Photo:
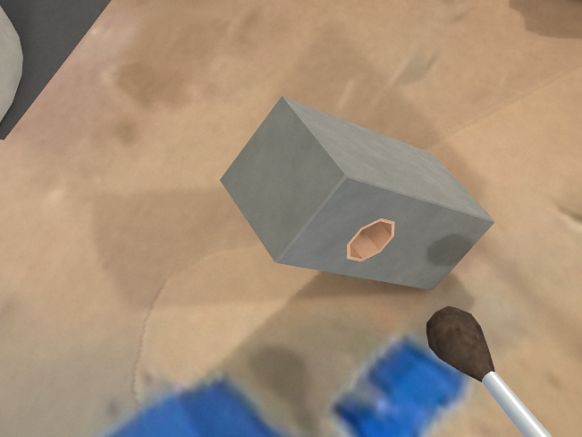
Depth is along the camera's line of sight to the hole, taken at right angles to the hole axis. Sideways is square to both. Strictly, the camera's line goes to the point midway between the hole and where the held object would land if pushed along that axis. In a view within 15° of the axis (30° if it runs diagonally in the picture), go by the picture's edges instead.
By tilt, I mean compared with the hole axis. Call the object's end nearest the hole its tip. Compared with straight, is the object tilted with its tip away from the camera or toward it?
It's tilted with its tip away from the camera.

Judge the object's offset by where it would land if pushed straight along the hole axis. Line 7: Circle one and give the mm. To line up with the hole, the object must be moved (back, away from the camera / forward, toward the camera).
Back, away from the camera, 4.0 mm

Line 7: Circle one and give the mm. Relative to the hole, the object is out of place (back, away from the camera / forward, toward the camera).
Forward, toward the camera, 4.0 mm
